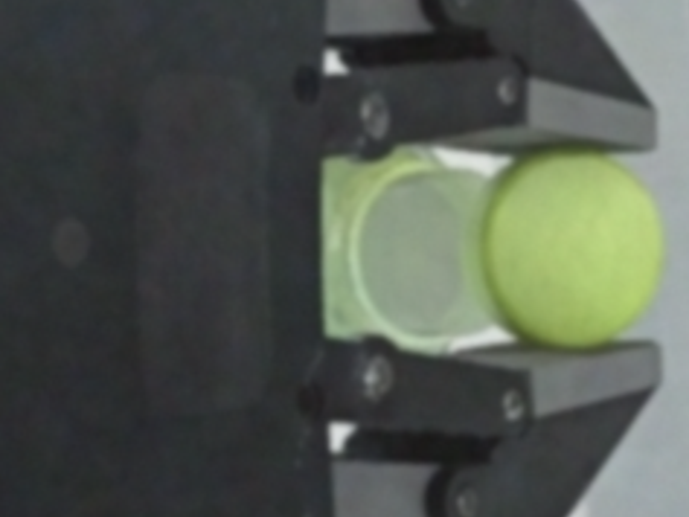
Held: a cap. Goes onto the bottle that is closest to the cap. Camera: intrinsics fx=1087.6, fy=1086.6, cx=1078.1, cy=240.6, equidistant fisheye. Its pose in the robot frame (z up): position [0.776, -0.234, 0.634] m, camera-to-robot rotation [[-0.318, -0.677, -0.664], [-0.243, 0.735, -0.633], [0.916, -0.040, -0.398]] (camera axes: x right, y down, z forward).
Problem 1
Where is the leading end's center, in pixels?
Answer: [552, 249]

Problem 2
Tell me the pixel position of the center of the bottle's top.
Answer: [461, 252]

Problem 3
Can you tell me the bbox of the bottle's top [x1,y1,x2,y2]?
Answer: [391, 169, 526, 336]

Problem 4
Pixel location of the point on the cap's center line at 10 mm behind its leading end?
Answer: [572, 248]

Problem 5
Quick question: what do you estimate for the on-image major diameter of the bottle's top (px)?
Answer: 167 px

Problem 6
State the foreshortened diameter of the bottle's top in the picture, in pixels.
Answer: 134 px

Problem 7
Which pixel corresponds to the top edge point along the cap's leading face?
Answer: [548, 151]

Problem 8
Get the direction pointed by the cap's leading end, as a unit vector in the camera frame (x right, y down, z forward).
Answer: [-0.72, 0.02, 0.70]

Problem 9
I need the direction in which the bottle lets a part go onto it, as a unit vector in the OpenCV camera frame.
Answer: [-0.92, 0.04, 0.40]

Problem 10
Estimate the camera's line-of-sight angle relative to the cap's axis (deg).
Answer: 18°

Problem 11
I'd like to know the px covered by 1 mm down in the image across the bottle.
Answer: 6.6

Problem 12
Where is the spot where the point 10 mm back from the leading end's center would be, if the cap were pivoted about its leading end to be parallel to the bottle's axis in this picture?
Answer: [593, 246]

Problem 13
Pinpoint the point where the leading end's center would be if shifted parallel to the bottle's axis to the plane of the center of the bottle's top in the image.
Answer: [521, 250]

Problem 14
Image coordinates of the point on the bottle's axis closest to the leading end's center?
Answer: [491, 250]

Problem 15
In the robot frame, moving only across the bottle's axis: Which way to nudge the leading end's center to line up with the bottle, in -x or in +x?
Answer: +x

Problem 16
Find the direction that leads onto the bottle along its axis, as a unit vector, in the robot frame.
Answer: [0.00, 0.00, -1.00]

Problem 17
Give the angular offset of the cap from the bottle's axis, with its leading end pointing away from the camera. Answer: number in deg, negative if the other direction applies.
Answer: +21

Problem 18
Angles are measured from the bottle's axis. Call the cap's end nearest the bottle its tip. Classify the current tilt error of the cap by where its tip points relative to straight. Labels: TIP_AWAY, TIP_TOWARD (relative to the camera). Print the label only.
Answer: TIP_AWAY

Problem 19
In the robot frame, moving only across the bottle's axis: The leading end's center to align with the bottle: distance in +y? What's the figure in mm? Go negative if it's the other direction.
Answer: +8.2

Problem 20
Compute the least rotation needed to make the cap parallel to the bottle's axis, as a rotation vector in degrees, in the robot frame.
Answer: [15, -14, 0]

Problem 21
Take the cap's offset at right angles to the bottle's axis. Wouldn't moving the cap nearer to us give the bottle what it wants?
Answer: Yes

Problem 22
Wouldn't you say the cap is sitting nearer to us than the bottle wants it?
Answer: No
